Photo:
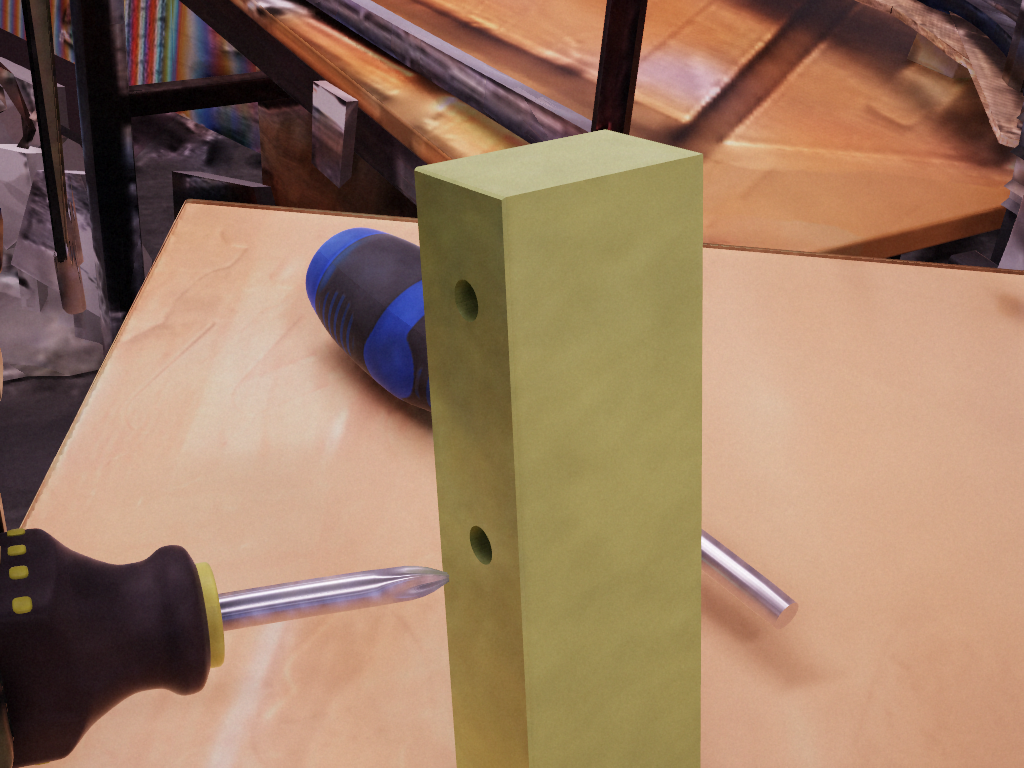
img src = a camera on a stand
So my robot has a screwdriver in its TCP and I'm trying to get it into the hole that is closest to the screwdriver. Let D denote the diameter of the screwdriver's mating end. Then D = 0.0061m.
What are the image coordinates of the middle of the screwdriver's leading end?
[448, 576]
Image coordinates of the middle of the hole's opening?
[480, 545]
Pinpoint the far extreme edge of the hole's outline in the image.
[472, 548]
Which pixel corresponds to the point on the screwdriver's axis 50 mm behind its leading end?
[144, 624]
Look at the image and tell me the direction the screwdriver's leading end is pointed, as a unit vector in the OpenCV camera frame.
[0.94, -0.11, 0.32]
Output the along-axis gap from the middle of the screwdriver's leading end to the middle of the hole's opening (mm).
6.1 mm
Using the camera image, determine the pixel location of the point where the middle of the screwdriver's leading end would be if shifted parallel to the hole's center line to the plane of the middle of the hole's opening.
[478, 565]
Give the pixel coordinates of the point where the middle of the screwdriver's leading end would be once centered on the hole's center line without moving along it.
[449, 556]
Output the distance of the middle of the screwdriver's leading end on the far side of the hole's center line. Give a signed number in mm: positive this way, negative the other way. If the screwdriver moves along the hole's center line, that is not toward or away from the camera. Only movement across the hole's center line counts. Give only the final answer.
3.2
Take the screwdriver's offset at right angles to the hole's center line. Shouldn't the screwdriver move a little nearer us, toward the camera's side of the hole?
Yes
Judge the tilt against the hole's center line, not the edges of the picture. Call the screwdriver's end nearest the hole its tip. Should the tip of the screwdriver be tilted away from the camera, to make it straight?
Yes
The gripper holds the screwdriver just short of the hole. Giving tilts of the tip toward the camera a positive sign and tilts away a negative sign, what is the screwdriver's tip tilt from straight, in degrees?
+11°
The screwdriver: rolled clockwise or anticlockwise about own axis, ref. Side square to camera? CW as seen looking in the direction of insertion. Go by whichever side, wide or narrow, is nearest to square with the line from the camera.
Clockwise
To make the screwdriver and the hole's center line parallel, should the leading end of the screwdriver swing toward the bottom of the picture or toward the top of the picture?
Up
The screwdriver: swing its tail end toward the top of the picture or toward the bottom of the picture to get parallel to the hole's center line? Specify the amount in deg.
Down, 11 degrees
